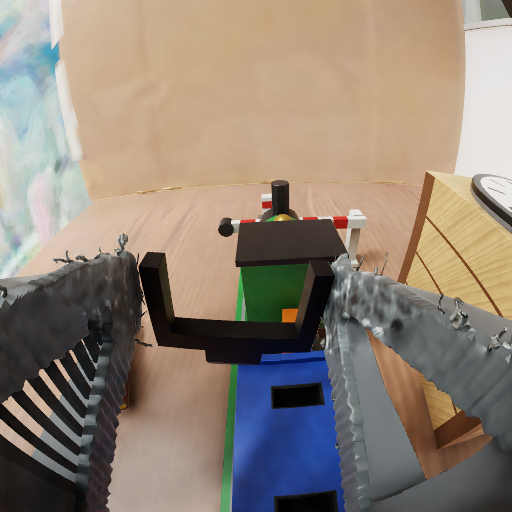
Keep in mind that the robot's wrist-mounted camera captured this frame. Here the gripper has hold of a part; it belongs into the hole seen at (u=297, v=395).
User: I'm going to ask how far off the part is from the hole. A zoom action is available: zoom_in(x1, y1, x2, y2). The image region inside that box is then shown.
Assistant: zoom_in(120, 180, 360, 420)
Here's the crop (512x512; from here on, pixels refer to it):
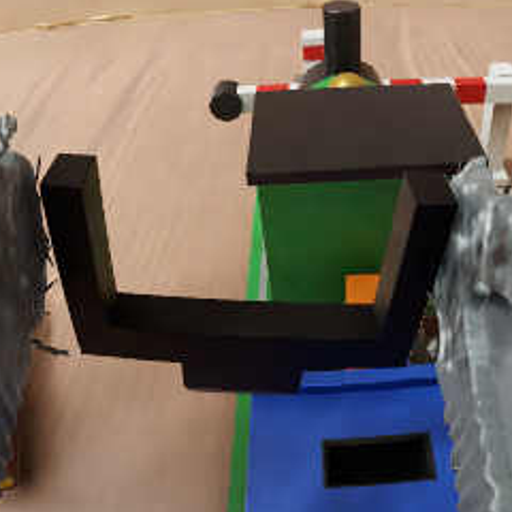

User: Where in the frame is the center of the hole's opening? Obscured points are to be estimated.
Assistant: (378, 460)

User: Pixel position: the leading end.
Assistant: (242, 379)

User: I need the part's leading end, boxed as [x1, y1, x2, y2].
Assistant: [186, 361, 297, 398]

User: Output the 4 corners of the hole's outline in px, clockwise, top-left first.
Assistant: (326, 443), (425, 436), (431, 475), (328, 483)

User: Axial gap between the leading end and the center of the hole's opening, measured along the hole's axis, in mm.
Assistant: 29.1 mm

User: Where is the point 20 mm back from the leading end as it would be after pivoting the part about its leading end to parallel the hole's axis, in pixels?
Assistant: (225, 310)

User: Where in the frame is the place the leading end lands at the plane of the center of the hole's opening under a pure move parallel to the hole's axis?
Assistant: (259, 447)

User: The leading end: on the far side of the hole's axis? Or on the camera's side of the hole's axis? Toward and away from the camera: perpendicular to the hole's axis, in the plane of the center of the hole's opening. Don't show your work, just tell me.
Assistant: Far side

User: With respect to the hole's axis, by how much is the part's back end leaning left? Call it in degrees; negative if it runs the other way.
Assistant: -8

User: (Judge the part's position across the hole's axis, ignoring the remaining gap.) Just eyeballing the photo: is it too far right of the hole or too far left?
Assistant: It's too far left.

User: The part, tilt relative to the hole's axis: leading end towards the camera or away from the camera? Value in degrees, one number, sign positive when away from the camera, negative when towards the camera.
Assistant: -4

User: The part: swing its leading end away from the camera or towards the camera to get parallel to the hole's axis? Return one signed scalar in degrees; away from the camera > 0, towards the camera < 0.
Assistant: 4

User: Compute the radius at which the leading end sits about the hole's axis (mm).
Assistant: 25.9
